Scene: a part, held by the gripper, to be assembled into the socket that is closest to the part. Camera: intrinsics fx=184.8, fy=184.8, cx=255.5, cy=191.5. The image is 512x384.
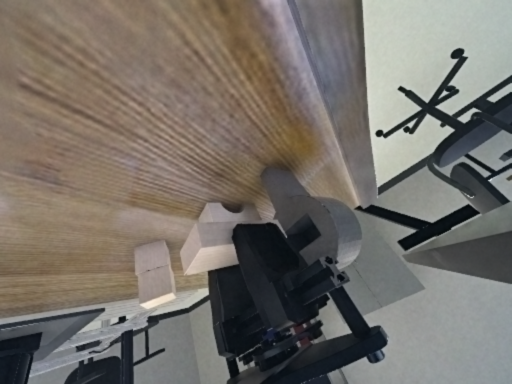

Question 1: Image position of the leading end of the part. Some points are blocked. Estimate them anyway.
[271, 239]
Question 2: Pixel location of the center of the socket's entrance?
[299, 235]
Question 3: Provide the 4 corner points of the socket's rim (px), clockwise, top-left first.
[281, 235], [307, 212], [321, 235], [292, 257]
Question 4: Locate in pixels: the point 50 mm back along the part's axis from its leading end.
[207, 248]
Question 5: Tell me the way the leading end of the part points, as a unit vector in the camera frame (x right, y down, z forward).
[0.77, 0.06, 0.63]
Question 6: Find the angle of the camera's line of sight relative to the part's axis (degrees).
46°
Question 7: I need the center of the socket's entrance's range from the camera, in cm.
15.6 cm
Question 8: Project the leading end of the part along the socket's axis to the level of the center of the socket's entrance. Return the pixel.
[294, 236]
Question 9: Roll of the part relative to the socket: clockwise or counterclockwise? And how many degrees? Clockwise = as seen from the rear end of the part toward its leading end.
counterclockwise, 3°
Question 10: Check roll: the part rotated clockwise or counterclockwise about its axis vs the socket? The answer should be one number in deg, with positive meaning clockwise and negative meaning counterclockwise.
-3
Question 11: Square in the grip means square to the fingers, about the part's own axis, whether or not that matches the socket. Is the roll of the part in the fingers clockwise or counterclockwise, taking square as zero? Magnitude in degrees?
counterclockwise, 1°
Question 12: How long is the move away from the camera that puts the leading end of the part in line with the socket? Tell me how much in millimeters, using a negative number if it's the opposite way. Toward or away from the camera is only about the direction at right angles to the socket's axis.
-5
